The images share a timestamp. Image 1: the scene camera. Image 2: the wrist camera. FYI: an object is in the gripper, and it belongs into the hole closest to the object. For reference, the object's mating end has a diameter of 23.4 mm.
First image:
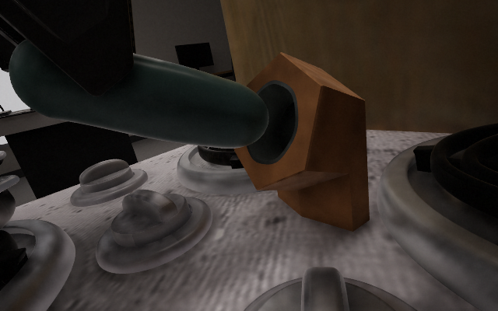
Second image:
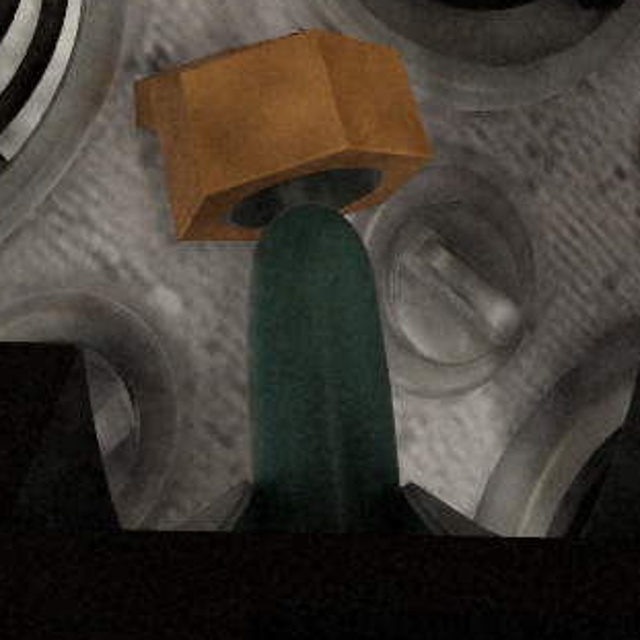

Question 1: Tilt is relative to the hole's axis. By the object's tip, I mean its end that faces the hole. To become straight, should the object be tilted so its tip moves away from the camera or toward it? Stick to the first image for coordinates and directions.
It should be tilted so its tip moves away from the camera.
